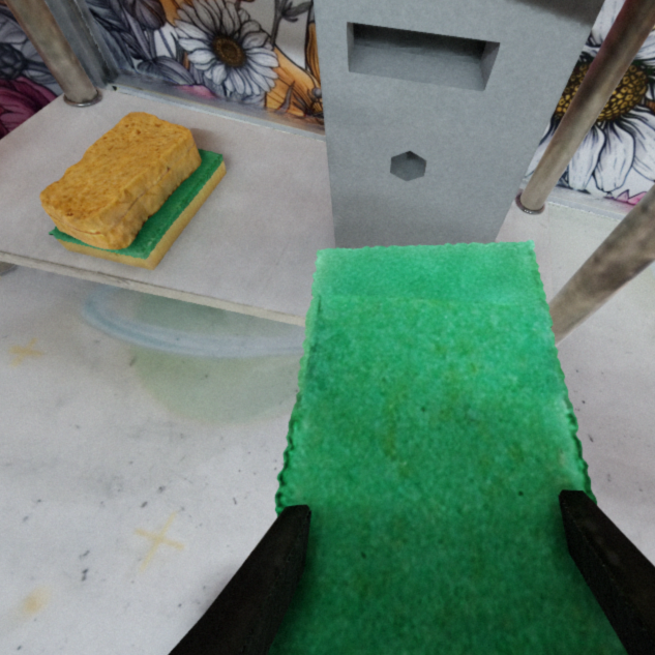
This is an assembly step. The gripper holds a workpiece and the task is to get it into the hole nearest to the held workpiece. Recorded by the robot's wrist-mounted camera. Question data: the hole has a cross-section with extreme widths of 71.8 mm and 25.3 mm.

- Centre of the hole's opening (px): (421, 59)
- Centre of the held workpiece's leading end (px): (425, 262)
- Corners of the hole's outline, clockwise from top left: (346, 21), (500, 42), (486, 91), (347, 74)
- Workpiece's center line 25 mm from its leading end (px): (427, 330)
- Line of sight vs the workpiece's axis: 55 degrees
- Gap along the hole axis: 112.5 mm
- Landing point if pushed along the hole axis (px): (422, 79)
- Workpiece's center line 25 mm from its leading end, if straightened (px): (426, 330)
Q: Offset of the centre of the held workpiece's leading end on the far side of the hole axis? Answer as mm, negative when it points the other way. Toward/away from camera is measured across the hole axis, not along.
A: 10.4
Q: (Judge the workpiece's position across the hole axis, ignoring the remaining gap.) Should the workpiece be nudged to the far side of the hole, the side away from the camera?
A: No
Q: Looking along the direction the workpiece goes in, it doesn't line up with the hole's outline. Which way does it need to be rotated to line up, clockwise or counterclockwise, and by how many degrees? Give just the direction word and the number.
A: clockwise 9
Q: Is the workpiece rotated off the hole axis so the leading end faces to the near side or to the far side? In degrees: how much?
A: 0 degrees
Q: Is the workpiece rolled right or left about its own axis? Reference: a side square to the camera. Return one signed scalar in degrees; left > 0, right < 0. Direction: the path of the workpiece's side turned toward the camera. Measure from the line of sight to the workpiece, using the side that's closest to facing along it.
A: 1
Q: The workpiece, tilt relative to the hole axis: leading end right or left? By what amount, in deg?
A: Left, 1 degree
